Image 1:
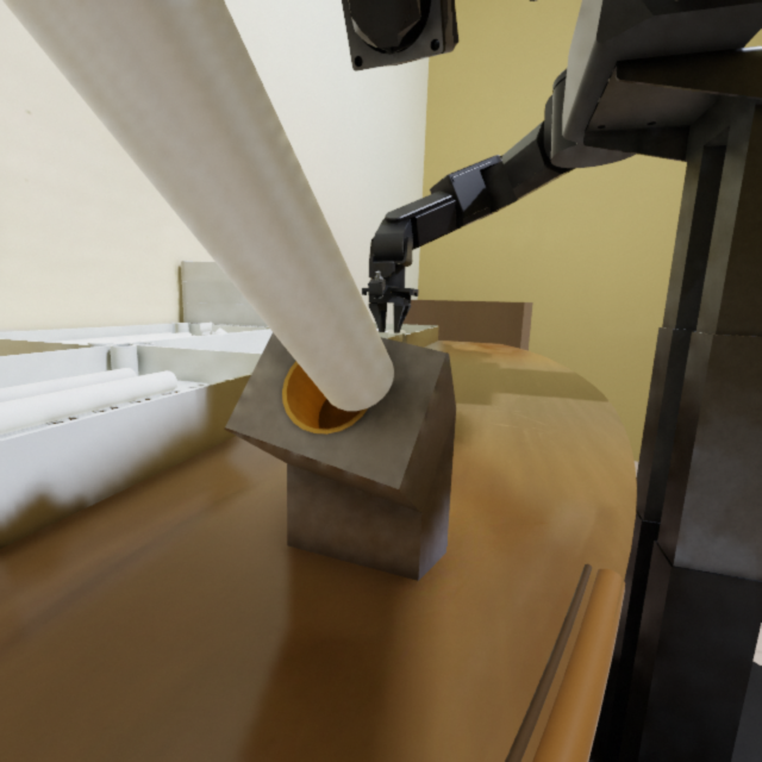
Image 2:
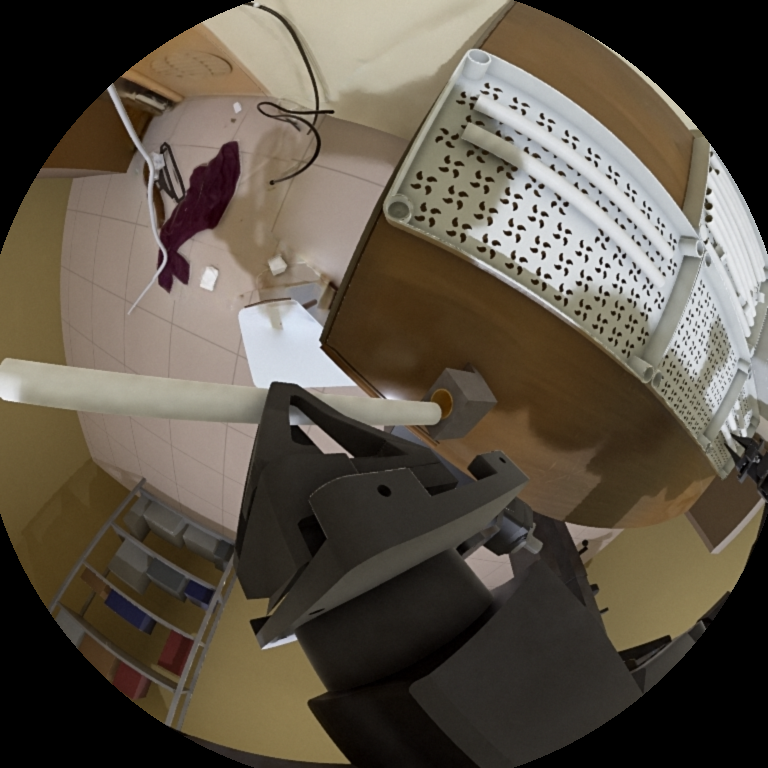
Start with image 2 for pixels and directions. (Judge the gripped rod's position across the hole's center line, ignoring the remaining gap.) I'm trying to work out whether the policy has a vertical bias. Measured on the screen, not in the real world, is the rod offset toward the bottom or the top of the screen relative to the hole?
Bottom
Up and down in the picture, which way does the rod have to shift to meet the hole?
Up
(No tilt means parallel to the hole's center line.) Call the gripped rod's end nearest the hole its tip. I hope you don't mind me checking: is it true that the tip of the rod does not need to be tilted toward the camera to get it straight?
No
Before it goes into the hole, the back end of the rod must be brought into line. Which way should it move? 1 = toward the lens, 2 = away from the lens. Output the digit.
2
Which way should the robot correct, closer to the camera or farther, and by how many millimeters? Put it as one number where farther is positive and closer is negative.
-4 mm
